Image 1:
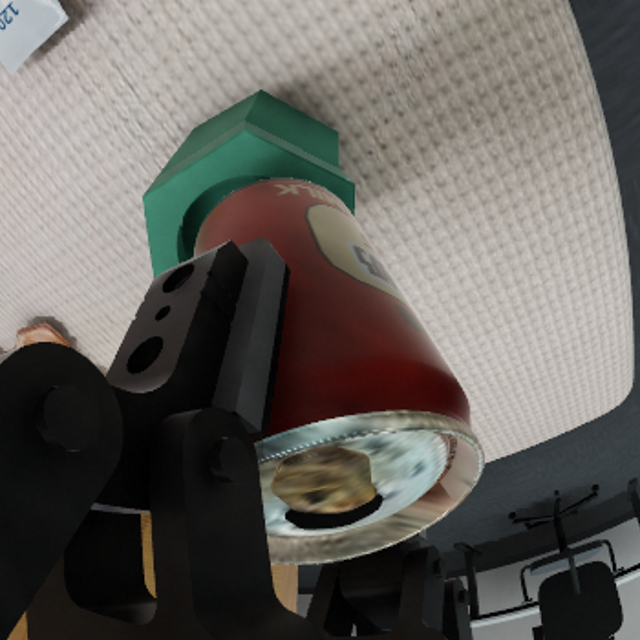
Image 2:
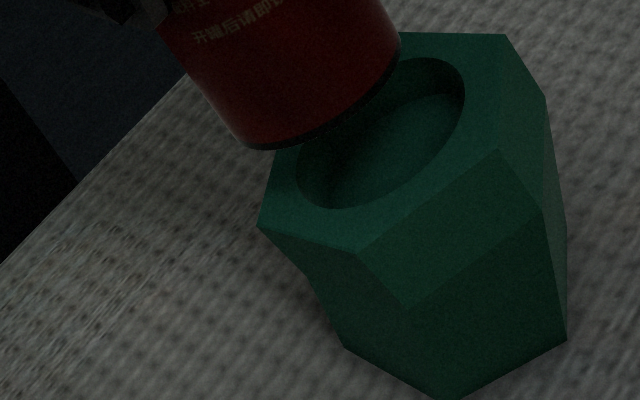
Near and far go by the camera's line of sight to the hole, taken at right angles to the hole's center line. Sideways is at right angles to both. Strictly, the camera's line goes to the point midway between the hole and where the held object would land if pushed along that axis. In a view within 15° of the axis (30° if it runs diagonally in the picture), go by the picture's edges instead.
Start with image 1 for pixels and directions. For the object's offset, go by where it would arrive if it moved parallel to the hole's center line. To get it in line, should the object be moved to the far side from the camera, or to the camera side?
To the far side from the camera, 4.9 mm.
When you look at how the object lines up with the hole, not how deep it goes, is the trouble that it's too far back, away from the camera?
No
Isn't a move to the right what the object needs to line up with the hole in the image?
No
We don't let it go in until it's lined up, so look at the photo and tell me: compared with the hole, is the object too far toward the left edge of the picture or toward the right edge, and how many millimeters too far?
Toward the right edge, 8.3 mm
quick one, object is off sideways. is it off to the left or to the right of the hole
to the right
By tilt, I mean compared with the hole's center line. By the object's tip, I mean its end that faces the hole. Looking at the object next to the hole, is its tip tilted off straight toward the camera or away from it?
Its tip is tilted off toward the camera.
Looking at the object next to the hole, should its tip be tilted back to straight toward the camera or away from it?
Its tip should be tilted back away from the camera.
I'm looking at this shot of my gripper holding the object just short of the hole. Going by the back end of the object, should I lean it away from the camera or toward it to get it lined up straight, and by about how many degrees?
Toward the camera, 6.2°
